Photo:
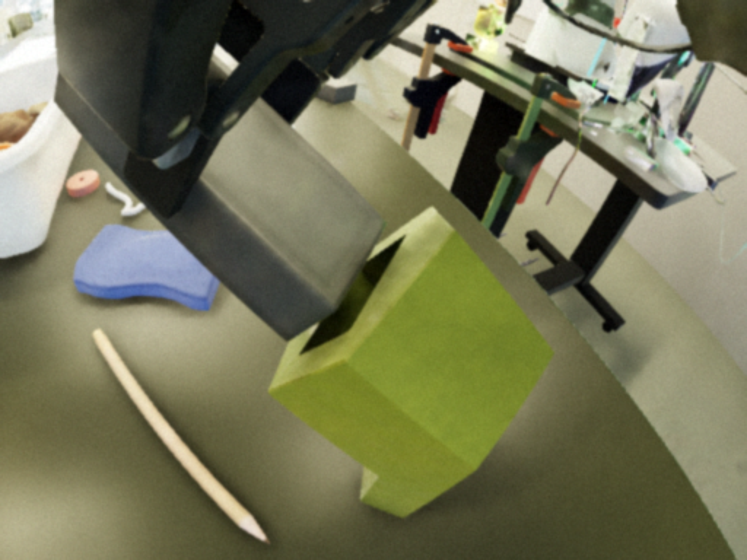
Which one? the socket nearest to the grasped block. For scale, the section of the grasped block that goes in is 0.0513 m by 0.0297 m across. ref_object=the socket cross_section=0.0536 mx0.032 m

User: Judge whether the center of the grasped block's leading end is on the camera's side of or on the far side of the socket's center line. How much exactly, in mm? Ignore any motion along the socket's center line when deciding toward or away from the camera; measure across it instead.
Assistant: Hard to tell from this view: somewhere between 12 mm to the camera's side and 2 mm to the camera's side. A closer look or another angle would help.
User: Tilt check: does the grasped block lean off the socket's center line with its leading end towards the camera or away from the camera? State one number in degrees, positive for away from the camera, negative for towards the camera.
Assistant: 1
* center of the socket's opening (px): x=354, y=292
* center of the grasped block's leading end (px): x=341, y=281
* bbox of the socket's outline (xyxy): [296, 232, 408, 357]
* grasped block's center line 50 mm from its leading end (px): x=237, y=180
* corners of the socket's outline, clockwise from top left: x=357, y=267, x=408, y=232, x=349, y=330, x=296, y=357
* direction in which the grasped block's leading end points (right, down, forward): [0.69, 0.68, 0.25]
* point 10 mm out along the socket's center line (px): x=334, y=272
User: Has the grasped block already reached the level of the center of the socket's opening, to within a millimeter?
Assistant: no
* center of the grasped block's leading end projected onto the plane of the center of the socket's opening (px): x=355, y=294
